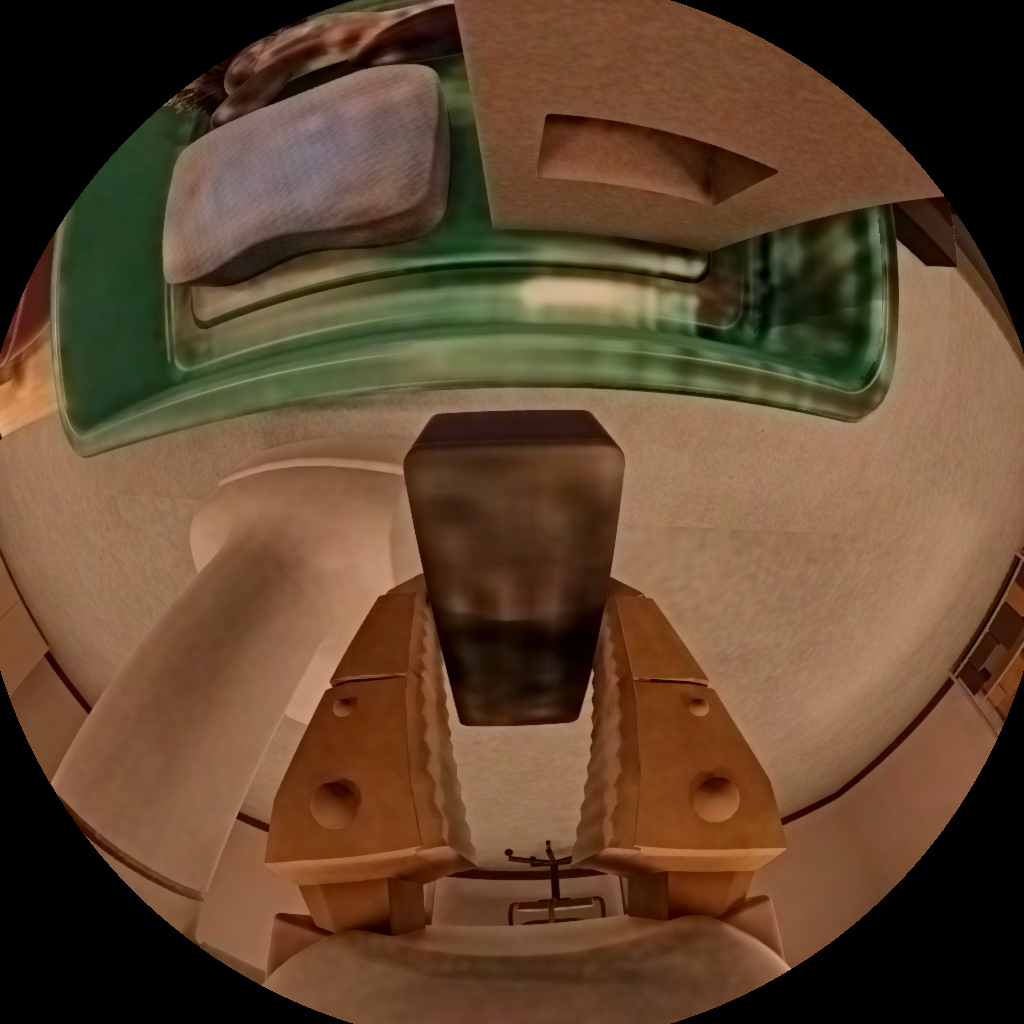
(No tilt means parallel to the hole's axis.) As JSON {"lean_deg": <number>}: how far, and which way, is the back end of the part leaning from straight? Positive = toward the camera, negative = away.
{"lean_deg": -5}

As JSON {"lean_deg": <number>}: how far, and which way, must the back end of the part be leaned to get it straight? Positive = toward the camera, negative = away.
{"lean_deg": 5}

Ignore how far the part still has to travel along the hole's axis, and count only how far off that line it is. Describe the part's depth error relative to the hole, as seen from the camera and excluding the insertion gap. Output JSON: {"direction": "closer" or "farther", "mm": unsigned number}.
{"direction": "farther", "mm": 2.8}

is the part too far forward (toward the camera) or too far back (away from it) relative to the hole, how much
too far back, 2.8 mm

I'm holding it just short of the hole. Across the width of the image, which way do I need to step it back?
To the right.
